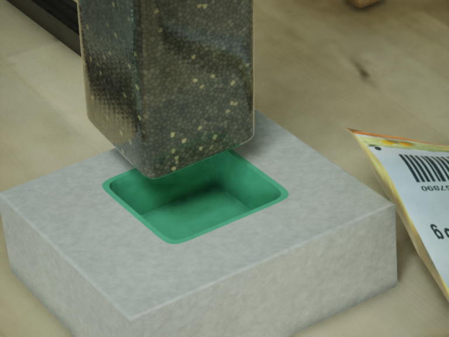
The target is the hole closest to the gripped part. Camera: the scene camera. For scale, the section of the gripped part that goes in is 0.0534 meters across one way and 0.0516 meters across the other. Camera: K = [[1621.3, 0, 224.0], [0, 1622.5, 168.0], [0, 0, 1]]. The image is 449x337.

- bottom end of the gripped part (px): (169, 128)
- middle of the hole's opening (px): (194, 189)
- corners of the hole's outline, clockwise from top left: (103, 183), (213, 140), (287, 195), (172, 243)
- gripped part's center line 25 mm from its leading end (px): (167, 78)
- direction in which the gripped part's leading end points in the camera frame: [0.02, 0.78, 0.62]
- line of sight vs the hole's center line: 58°
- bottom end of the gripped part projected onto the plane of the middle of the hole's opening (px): (173, 164)
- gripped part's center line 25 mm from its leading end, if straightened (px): (163, 74)
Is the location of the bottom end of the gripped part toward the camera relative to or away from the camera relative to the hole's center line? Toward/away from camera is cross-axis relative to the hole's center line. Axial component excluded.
away
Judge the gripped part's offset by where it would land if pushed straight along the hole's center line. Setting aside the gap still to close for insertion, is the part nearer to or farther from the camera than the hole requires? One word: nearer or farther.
farther
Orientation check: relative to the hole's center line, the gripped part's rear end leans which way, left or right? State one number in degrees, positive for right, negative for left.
3
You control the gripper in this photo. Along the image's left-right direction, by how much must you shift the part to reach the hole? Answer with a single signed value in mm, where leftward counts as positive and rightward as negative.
-7 mm
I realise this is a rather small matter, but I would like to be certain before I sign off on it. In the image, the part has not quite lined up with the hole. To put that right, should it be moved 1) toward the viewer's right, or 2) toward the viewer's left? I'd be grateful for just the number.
1
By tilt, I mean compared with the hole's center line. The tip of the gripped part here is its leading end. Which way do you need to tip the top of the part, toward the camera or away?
away
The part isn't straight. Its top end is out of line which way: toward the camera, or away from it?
toward
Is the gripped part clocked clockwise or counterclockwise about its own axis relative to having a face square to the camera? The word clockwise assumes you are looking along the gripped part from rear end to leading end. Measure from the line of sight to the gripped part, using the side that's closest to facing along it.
counterclockwise
